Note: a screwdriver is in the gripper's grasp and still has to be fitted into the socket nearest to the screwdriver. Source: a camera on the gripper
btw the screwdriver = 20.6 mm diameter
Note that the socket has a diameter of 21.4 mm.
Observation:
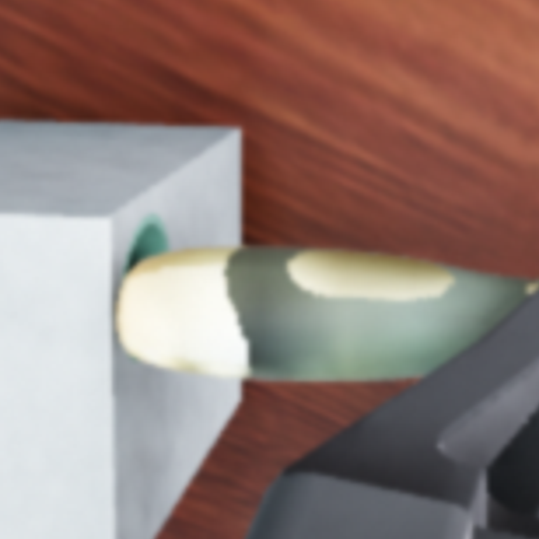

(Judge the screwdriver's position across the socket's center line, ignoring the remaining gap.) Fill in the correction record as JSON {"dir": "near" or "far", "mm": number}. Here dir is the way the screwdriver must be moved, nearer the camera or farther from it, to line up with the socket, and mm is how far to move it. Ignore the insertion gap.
{"dir": "far", "mm": 12.8}

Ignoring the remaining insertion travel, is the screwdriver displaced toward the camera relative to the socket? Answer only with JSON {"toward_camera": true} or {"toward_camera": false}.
{"toward_camera": true}

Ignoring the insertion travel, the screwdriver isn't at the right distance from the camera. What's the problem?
It's too close to the camera.

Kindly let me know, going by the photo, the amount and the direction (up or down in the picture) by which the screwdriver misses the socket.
Down, 3.4 mm
